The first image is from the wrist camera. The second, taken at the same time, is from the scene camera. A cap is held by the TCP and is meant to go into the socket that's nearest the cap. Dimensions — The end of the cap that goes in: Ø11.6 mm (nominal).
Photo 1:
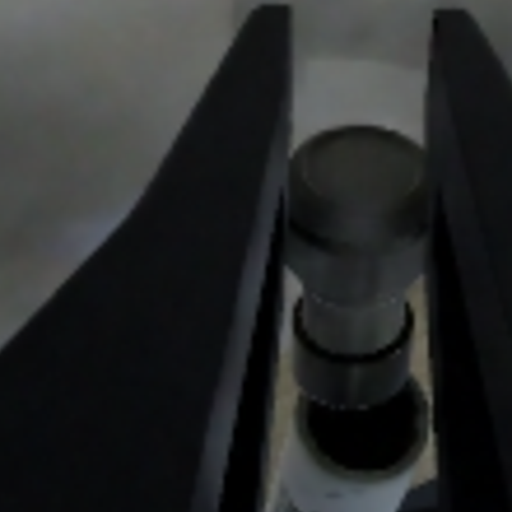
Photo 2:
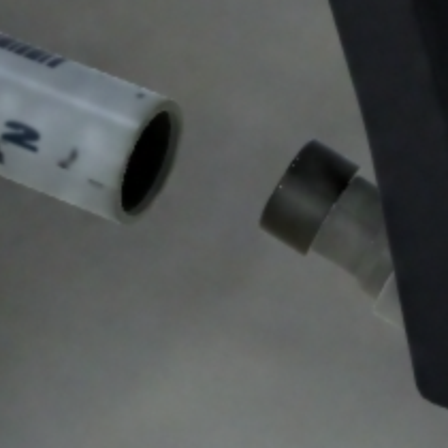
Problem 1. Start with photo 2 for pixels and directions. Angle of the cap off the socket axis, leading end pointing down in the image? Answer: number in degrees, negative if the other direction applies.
-9.9
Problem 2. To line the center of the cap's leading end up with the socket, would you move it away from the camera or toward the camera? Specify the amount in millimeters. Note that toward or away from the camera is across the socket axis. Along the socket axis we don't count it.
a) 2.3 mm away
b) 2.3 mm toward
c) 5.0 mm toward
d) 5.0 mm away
b
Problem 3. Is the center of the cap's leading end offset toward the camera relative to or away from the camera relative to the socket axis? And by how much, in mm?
away, 2.3 mm
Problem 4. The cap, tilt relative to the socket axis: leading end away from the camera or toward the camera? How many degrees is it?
toward, 13.6°
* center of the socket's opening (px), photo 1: (364, 414)
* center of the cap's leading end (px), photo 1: (350, 364)
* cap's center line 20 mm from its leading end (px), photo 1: (359, 205)
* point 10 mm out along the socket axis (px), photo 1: (380, 369)
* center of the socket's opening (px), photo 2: (150, 163)
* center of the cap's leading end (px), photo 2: (284, 181)
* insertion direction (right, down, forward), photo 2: [-0.90, -0.32, 0.31]
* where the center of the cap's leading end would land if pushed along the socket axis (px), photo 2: (169, 136)
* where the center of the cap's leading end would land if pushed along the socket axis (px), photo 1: (328, 429)
